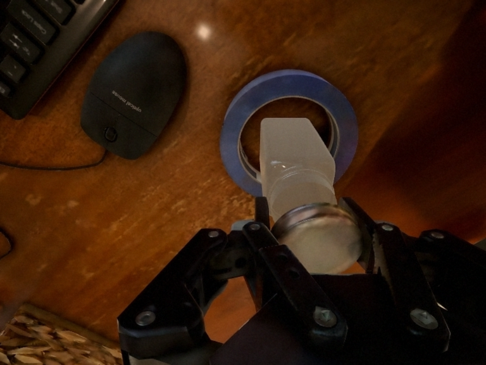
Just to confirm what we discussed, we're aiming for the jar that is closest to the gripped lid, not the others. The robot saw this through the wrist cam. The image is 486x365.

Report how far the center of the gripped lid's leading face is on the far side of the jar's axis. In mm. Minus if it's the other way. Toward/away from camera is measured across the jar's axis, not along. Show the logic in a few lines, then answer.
Leading end at (312,236), jar at (304,210)
Gap along the axis ≈ 15.6 mm
Pushed straight on, it lands at (307,217)
Its miss has a component of 7.6 px away from the camera
Scale that way ≈ 1.42 px/mm
Offset = 7.6 / 1.42 = 5.4 mm
=> +5.4
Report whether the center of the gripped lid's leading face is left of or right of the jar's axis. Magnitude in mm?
Right, 0.5 mm
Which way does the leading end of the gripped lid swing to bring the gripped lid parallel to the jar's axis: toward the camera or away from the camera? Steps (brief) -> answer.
If it were straight, the gripped lid would be seen about 43° from end-on
It's seen about 47° from end-on
Its rear end leans 47 - 43 = 4° away from the camera, so its leading end points toward the camera
=> Away
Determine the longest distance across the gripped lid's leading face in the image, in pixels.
90 px
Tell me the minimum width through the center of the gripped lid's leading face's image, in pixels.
62 px
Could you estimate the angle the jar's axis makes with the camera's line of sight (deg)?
38 deg
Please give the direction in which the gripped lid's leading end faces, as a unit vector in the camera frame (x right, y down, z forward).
[-0.01, -0.56, 0.83]
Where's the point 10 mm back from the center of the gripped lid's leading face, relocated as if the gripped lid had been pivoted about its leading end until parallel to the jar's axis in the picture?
(316,250)
